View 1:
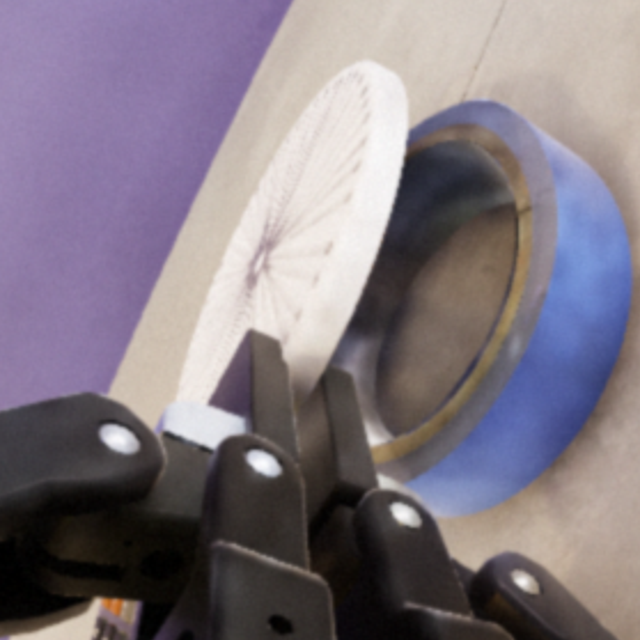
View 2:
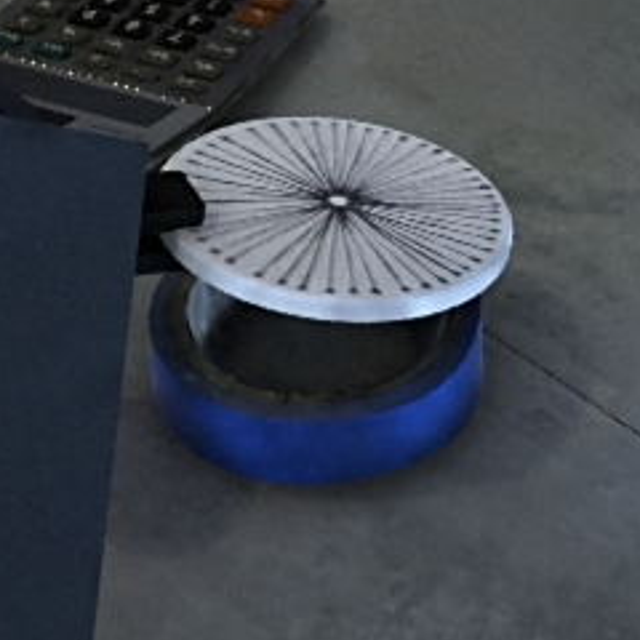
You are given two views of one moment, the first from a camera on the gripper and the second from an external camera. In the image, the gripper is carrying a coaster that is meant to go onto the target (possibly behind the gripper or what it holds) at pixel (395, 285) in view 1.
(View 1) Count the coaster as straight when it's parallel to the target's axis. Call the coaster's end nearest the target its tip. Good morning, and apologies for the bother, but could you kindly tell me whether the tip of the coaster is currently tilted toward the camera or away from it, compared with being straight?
Toward
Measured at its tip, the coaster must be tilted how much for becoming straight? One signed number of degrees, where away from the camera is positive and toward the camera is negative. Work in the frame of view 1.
+10°
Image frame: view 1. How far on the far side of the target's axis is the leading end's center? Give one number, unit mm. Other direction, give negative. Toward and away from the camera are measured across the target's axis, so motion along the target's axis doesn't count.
13
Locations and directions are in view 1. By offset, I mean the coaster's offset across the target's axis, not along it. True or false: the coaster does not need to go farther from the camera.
True
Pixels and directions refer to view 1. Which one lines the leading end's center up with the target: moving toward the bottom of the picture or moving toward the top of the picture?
up
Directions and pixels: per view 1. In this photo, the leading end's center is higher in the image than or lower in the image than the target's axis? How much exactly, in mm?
lower, 9 mm
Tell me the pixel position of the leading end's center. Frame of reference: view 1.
[289, 276]
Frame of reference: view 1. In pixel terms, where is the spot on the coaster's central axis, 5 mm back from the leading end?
[270, 267]
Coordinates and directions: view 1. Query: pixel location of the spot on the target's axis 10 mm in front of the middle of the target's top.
[360, 268]
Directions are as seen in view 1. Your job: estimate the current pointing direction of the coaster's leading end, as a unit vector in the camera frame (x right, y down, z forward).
[0.88, 0.40, 0.28]
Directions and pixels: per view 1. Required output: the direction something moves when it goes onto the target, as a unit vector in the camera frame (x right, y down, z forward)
[0.81, 0.38, 0.44]
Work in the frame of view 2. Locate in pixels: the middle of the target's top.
[319, 305]
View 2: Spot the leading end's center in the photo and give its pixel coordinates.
[335, 223]
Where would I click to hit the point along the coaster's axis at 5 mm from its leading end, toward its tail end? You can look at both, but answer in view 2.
[337, 208]
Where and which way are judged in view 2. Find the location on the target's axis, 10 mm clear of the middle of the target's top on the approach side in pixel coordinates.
[319, 279]
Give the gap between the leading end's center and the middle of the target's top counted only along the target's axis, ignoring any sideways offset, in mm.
19 mm
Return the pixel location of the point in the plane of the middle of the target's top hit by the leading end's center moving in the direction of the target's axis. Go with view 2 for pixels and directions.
[334, 271]
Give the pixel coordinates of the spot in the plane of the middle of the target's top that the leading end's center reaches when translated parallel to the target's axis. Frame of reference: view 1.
[353, 305]
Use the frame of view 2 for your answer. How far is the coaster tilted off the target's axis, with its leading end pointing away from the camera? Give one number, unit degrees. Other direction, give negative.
-7
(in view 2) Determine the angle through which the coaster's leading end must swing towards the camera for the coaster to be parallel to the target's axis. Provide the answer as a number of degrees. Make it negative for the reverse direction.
-7
